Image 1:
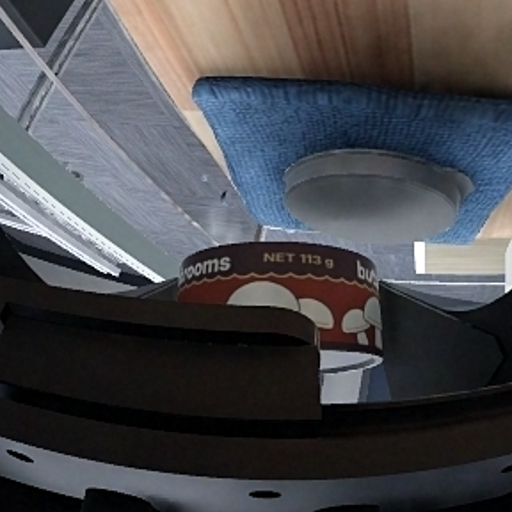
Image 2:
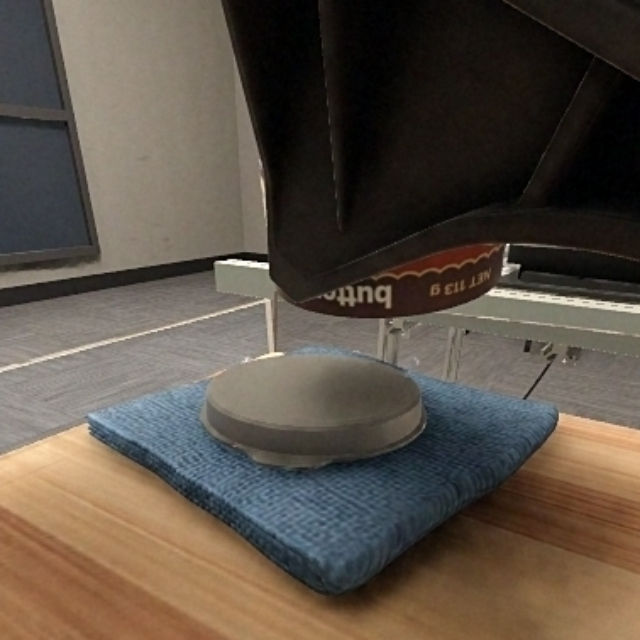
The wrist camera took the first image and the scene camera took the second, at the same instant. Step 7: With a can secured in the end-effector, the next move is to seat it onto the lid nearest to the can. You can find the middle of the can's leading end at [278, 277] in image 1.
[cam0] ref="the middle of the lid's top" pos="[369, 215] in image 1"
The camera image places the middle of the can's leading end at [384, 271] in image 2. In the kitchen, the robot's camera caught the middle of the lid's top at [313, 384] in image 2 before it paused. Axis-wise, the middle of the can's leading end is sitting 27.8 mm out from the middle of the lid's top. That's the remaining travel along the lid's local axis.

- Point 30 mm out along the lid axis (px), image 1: [359, 296]
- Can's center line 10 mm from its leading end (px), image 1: [278, 305]
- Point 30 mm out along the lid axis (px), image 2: [314, 272]
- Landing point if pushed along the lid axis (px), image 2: [377, 365]
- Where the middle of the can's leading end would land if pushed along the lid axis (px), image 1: [293, 203]

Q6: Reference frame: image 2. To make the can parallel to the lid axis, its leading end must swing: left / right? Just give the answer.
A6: Left

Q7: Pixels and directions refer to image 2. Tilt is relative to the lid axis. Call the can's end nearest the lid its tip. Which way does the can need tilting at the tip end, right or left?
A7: Left

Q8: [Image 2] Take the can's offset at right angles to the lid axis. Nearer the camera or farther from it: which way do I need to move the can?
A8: Nearer the camera.

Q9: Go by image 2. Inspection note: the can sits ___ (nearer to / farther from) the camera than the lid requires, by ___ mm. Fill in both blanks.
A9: Farther from, 20 mm

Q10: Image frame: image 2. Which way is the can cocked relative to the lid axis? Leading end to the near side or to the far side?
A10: Far side

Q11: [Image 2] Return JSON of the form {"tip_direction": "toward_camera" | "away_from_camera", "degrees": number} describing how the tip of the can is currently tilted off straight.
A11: {"tip_direction": "away_from_camera", "degrees": 10}

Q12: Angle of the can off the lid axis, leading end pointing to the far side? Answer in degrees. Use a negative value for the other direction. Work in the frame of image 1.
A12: 4

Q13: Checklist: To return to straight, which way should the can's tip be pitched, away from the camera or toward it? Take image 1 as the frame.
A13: The tip should be pitched 4° toward the camera.
